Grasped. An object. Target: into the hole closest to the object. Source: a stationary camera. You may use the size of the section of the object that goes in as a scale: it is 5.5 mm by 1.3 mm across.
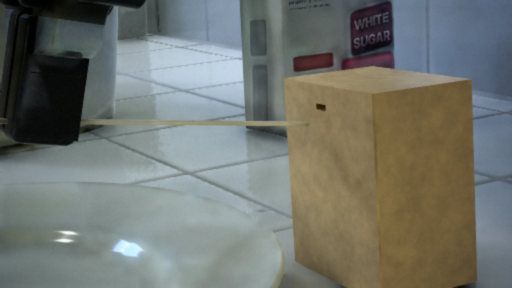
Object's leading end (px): (305,123)
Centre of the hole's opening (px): (320,107)
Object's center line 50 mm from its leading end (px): (185,122)
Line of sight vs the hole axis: 60°
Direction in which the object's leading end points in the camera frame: [0.82, 0.00, 0.57]
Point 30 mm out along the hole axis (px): (245,118)
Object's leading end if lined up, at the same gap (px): (313,108)
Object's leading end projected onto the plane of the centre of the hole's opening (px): (313,122)
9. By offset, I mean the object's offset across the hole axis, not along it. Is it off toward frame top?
No
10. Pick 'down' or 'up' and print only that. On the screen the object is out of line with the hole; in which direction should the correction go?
up
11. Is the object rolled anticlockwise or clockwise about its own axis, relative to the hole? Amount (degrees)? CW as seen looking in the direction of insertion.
Unclear from this view: somewhere between 7° clockwise and 23° anticlockwise. A closer look or another angle would help.
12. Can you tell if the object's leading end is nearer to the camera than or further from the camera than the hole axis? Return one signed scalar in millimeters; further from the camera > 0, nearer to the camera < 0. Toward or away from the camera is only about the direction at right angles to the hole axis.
7.1
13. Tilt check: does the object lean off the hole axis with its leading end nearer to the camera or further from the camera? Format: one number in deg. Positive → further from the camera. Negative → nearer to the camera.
9
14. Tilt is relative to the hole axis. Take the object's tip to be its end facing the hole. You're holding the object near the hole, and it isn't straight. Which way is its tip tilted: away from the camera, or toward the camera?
away
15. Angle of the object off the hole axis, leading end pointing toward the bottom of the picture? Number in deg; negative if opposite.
8
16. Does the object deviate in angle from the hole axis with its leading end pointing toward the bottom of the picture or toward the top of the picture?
Down
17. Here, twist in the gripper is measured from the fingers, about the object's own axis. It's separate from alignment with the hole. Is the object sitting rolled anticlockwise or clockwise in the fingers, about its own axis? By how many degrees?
Hard to tell from this view: somewhere between 5° clockwise and 25° anticlockwise. I'd look again from closer, or from another side.
